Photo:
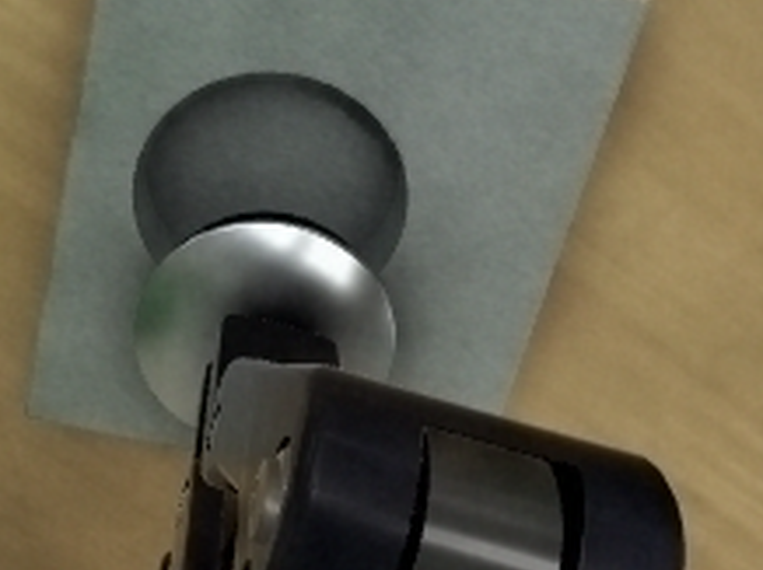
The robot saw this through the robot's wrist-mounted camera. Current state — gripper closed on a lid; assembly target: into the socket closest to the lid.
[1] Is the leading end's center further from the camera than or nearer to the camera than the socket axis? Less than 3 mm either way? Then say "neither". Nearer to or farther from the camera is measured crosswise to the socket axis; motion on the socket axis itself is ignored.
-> Further
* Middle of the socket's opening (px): (269, 201)
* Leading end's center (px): (265, 312)
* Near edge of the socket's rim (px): (277, 72)
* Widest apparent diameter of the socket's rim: 276 px
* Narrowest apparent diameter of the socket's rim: 246 px
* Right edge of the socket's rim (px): (407, 210)
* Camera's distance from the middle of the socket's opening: 17.3 cm
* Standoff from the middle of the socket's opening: 1.5 mm
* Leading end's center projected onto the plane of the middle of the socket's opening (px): (265, 307)
